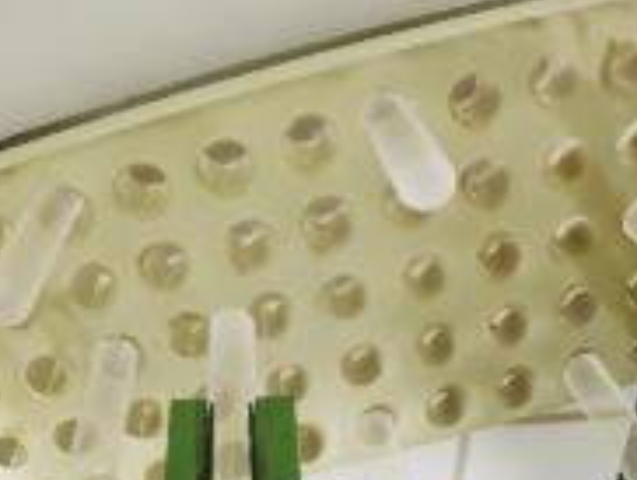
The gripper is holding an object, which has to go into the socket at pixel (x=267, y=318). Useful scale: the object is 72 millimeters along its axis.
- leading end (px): (232, 328)
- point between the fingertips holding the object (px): (233, 446)
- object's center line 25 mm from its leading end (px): (232, 380)
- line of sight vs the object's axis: 27°
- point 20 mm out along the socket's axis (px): (271, 357)
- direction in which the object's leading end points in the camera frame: [-0.02, -0.43, 0.90]
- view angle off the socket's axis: 28°
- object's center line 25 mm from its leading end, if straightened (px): (232, 382)
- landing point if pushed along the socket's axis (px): (232, 307)

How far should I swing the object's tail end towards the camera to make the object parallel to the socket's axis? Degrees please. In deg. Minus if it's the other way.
-1

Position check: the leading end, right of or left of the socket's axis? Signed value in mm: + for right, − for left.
-9.1

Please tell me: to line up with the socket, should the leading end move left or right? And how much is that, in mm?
9.1 mm right

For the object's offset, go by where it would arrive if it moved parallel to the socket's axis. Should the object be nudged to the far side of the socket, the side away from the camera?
Yes

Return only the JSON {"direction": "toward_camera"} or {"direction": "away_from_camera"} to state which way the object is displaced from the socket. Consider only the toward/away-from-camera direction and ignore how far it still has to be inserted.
{"direction": "toward_camera"}
